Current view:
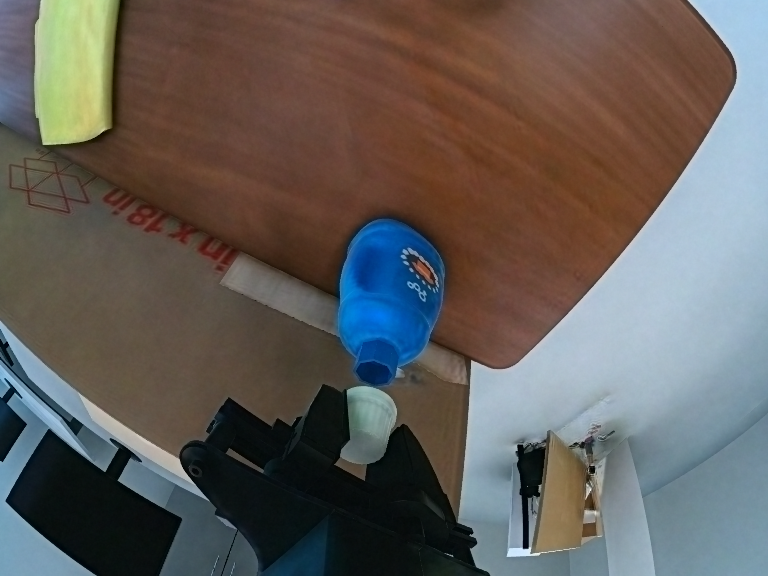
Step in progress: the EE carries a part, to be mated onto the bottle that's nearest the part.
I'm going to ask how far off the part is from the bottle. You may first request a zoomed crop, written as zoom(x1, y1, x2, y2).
zoom(290, 300, 440, 450)
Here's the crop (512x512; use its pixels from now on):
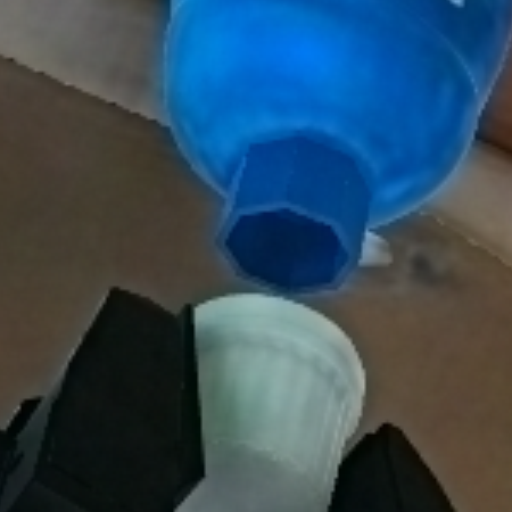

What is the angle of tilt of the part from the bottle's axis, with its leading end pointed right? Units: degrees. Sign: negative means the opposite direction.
-1

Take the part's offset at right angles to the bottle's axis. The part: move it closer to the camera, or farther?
Farther

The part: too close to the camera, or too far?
Too close

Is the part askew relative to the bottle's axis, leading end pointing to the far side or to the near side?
far side
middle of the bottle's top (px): [286, 250]
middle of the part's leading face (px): [262, 370]
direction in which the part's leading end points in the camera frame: [0.09, -0.36, 0.93]
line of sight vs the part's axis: 42°
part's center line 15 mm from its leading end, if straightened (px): [239, 471]
